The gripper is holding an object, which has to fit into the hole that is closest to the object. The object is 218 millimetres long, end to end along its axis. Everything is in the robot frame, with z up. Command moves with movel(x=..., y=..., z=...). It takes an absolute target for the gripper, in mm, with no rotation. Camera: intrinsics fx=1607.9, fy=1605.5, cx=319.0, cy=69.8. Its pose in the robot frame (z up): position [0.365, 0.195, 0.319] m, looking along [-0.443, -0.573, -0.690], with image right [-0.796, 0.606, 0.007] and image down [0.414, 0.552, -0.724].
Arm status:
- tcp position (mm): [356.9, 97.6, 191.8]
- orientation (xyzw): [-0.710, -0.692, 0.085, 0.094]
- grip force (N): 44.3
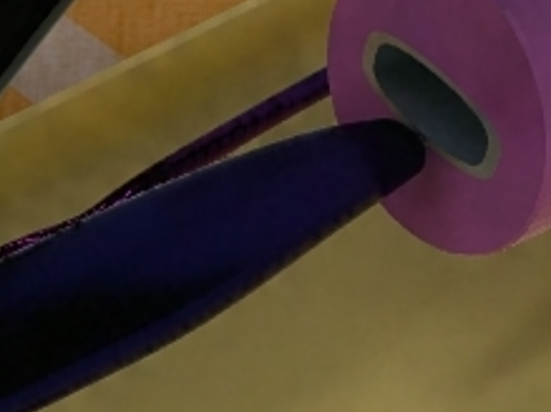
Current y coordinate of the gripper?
97.6 mm

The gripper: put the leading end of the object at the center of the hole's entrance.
movel(x=355.6, y=97.6, z=196.4)

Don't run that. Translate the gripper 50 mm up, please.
movel(x=356.9, y=97.6, z=241.8)

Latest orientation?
[-0.710, -0.692, 0.085, 0.094]
